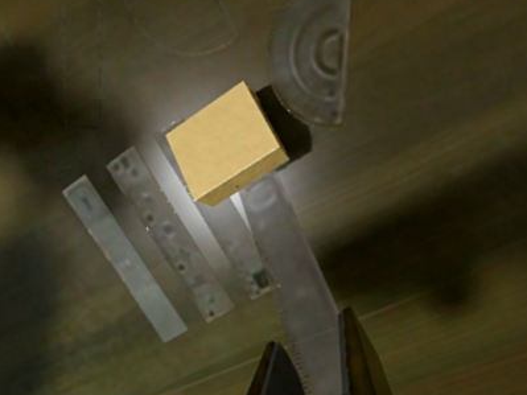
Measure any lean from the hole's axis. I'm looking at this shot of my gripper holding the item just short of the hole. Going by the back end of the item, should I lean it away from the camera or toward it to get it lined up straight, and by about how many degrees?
Away from the camera, 19.5°
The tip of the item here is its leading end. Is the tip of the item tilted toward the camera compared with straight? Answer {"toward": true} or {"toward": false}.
{"toward": false}
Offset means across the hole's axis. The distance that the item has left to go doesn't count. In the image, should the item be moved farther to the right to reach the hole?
Yes
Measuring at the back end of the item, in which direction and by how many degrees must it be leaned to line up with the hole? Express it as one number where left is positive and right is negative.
-4.4°
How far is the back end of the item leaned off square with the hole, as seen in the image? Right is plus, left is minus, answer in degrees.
-4.4°
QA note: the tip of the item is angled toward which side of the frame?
Right
